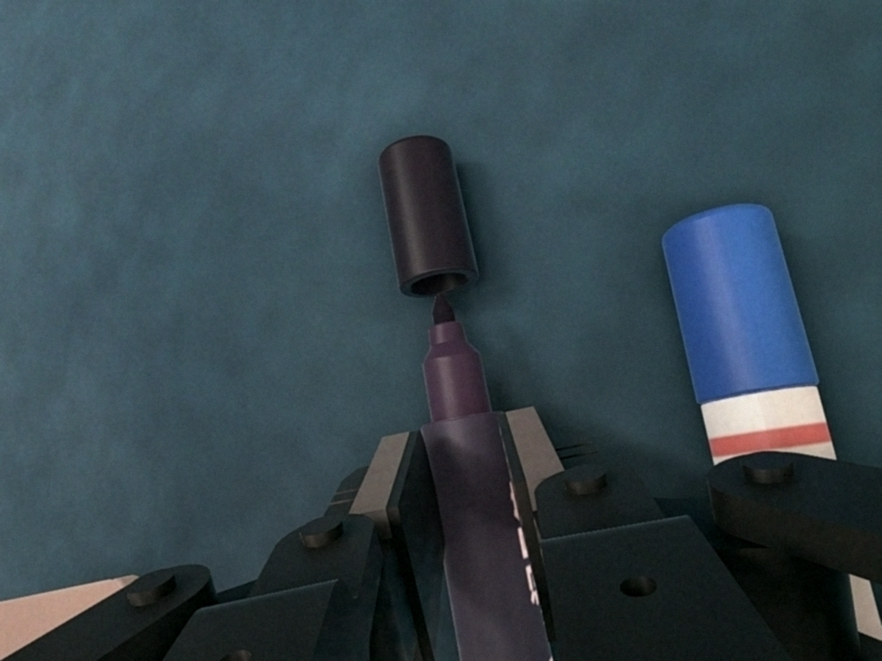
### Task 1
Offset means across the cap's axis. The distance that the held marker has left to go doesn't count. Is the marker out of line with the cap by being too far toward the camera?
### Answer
Yes
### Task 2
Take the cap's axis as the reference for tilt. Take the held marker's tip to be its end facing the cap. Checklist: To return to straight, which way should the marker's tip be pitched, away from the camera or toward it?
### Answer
The tip should be pitched 4° away from the camera.
